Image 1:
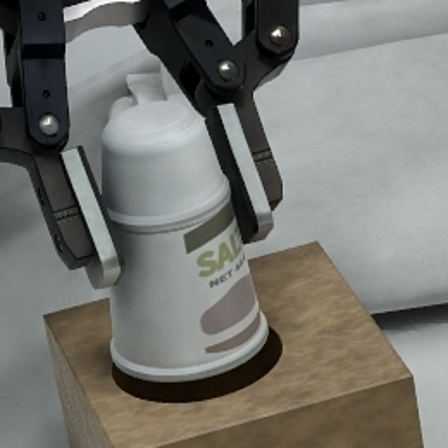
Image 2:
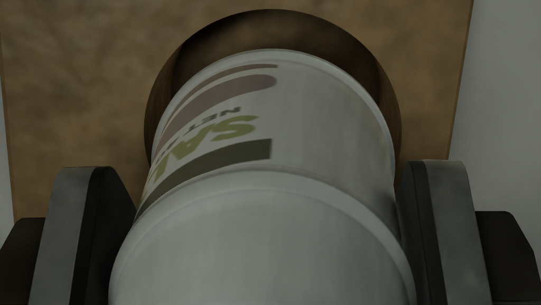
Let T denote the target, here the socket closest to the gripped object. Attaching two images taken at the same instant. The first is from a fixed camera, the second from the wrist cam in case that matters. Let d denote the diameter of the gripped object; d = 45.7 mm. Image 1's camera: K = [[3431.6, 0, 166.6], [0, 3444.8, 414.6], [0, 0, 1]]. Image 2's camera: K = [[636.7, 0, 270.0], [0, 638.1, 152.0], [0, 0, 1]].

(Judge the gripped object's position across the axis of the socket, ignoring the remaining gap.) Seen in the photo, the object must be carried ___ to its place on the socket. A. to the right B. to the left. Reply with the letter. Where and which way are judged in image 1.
A

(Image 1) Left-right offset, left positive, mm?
1 mm

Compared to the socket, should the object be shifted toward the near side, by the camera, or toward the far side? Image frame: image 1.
Toward the near side, 4 mm.
